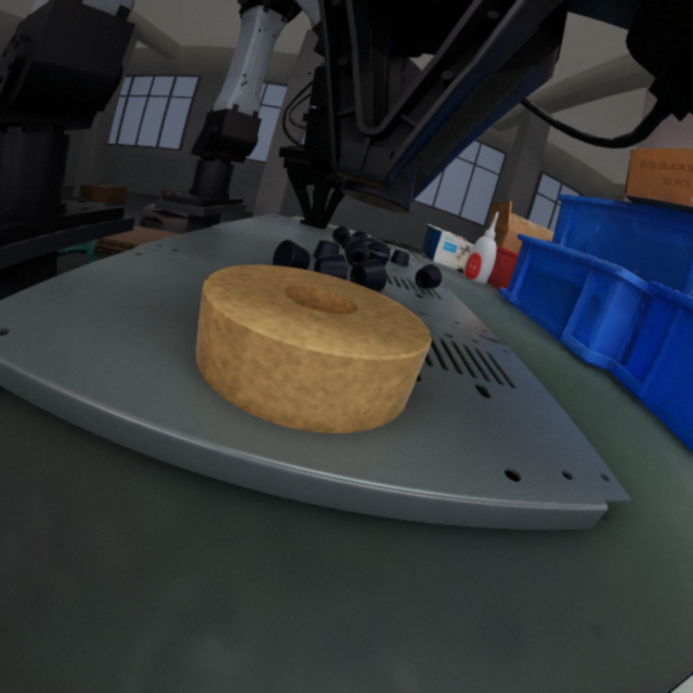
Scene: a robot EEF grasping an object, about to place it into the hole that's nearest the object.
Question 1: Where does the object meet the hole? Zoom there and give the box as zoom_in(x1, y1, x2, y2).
zoom_in(240, 180, 440, 380)
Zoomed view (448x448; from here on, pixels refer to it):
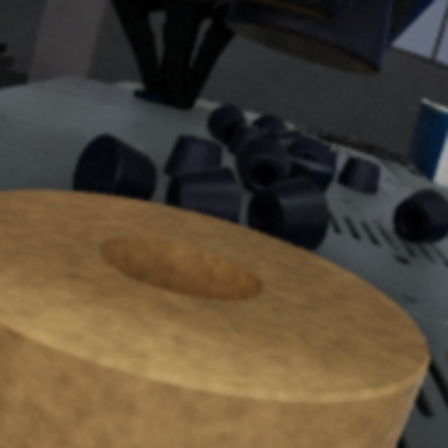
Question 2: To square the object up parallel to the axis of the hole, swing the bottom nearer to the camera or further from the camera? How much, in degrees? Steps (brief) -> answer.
If it were straight, the object would be seen about 91° from end-on
It's seen about 98° from end-on
Its rear end leans 98 - 91 = 7° further from the camera, so its bottom points nearer to the camera
Final answer: Further, 7°
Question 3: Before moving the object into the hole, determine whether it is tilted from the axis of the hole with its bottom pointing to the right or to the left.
Left
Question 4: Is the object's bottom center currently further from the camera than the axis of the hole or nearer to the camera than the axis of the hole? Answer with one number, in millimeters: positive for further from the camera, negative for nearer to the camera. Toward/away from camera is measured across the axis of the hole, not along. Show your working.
Bottom at (301, 49), hole at (181, 266)
Gap along the axis ≈ 27.6 mm
Pushed straight in, it lands at (235, 273)
Its miss has a component of 7.1 px further from the camera
Scale that way ≈ 2.42 px/mm
Offset = 7.1 / 2.42 = 2.9 mm
Final answer: 2.9
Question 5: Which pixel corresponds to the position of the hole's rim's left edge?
(99, 245)
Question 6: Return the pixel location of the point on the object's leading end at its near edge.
(308, 38)
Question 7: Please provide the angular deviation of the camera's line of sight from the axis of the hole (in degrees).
73°
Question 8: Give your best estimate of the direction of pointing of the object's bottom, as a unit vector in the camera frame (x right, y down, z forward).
[-0.31, 0.91, 0.28]
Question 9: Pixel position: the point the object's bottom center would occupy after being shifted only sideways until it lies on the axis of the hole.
(245, 33)
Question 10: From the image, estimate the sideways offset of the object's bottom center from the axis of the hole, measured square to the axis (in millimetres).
6.9 mm
